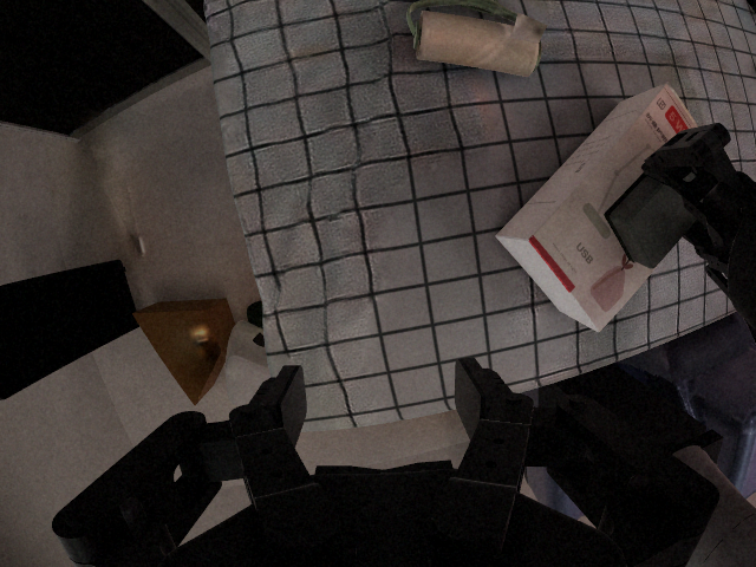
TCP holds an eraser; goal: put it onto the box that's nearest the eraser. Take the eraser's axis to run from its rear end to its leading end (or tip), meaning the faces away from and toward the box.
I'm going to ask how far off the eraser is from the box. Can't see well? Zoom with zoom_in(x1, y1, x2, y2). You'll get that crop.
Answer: zoom_in(306, 0, 756, 450)
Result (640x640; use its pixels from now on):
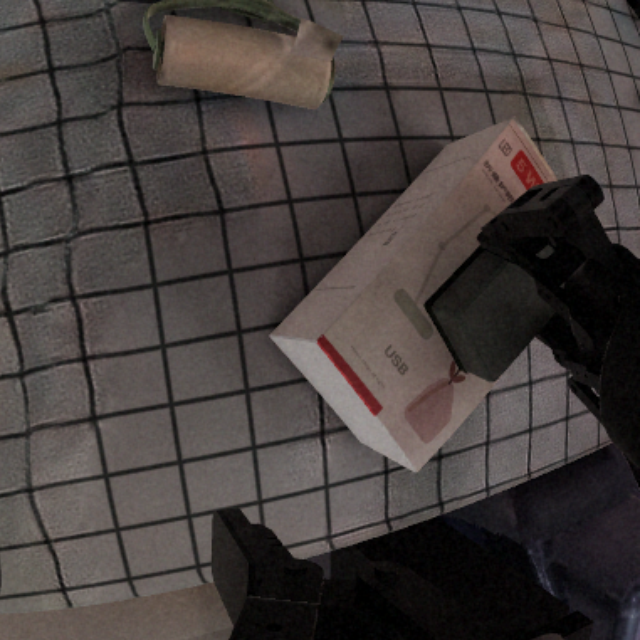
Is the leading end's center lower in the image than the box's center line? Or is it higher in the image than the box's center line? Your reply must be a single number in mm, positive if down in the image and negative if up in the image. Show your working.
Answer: Leading end at [501, 275], box at [482, 283]
Gap along the axis ≈ 7.7 mm
Pushed straight on, it lands at [492, 275]
Its miss has a component of 7.8 px up in the image
Scale that way ≈ 1.78 px/mm
Offset = 7.8 / 1.78 = 4.4 mm
Final answer: -4.4
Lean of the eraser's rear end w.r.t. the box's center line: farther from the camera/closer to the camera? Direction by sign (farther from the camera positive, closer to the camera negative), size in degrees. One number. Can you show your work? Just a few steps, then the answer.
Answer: If it were straight, the eraser would be seen about 42° from end-on
It's seen about 44° from end-on
Its rear end leans 44 - 42 = 2° farther from the camera, so its leading end points closer to the camera
Final answer: 2
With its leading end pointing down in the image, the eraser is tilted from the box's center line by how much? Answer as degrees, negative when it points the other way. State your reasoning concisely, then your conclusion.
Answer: Leading end at [501, 275]
20 mm back along its center line: [525, 279]
If it were straight, that would be at [524, 274]
The difference has a component of 5.1 px down in the image
At about 1.91 px/mm, that's 5.1 / 1.91 = 2.7 mm
Its rear end leans asin(2.7 / 20) = 8° that way, so its leading end points up in the image
Final answer: -8
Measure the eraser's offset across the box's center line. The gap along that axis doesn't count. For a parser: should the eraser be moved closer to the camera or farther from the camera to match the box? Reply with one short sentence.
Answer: It should be moved closer to the camera.
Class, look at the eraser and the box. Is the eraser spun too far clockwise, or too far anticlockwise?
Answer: clockwise
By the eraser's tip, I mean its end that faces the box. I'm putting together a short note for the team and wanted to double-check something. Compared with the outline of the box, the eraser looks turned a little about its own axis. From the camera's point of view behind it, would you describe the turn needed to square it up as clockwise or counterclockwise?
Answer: Counterclockwise
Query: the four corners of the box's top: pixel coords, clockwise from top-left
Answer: [515, 113], [595, 243], [419, 476], [312, 343]
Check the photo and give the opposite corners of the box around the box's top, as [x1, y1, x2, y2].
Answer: [312, 113, 595, 476]
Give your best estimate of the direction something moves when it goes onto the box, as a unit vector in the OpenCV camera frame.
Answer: [-0.01, -0.16, 0.99]
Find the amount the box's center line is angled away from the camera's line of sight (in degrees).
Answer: 40°
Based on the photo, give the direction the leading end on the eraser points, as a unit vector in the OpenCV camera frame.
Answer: [-0.06, -0.29, 0.96]
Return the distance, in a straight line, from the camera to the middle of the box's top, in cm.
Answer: 33.7 cm
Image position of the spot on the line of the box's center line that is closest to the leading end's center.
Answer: [490, 283]
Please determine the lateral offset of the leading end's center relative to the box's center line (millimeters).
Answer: 9.6 mm
